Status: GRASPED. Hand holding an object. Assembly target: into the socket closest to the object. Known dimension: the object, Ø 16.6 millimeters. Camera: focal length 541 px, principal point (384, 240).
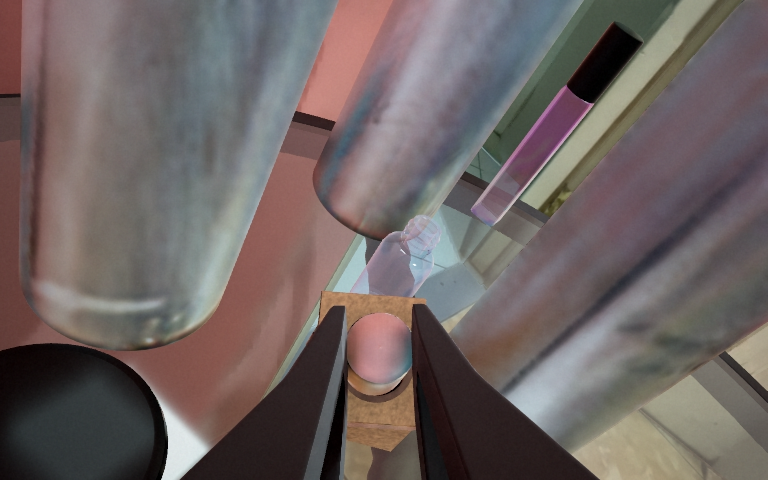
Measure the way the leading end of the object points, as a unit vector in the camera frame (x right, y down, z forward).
[-0.08, 0.38, 0.92]

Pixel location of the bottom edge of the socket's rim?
(376, 396)

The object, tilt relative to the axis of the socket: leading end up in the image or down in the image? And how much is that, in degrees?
1.4° down

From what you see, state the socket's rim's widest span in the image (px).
64

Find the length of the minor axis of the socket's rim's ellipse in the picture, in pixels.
62

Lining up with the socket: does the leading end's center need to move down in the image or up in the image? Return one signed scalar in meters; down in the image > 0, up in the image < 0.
-0.0026

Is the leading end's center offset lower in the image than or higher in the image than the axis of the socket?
lower

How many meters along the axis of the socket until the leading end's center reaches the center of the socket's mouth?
Hard to tell when looking along the axis: probably 0.0110 to 0.0290 m. A look from the side would settle it.

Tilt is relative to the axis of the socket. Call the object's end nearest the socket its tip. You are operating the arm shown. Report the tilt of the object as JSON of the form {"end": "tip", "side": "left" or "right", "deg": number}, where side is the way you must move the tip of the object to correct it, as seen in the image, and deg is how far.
{"end": "tip", "side": "right", "deg": 1.6}

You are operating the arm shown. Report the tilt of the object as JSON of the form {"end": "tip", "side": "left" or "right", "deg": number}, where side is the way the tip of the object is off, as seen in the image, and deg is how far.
{"end": "tip", "side": "left", "deg": 1.6}

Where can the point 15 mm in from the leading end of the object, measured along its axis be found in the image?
(378, 352)

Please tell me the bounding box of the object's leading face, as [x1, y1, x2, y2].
[342, 332, 404, 395]

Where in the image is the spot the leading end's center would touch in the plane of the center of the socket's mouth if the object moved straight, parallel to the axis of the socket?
(371, 372)

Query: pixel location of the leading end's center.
(373, 363)

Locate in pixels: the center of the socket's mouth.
(376, 363)
